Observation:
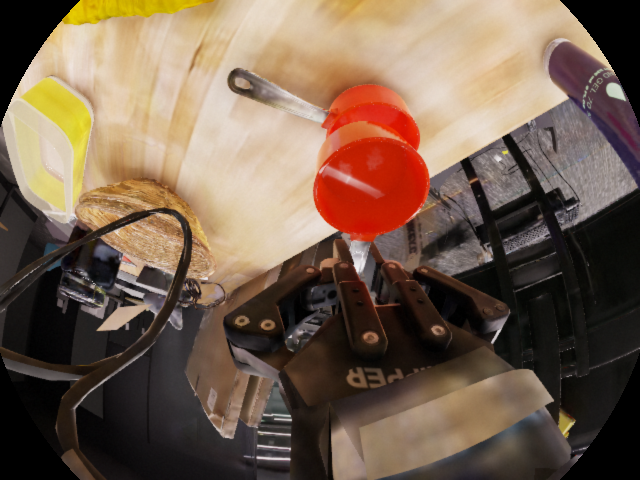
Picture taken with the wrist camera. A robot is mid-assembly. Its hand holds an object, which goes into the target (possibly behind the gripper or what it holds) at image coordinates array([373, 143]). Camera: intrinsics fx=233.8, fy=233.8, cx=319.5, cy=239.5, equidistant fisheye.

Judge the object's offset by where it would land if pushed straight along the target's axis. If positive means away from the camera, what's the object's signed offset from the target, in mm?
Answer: -12 mm
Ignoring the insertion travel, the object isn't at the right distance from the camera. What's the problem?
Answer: It's too close to the camera.
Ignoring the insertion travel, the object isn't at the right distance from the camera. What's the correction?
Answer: Move it farther from the camera.
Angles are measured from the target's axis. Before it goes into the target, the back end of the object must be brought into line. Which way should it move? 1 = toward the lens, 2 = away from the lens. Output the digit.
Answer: 2
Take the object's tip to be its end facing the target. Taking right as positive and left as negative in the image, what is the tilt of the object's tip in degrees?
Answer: -7°
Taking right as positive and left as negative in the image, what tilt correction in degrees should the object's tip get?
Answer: 7°
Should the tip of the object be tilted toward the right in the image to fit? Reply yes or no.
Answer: yes
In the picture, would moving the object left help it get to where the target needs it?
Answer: No
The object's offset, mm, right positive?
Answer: -9 mm
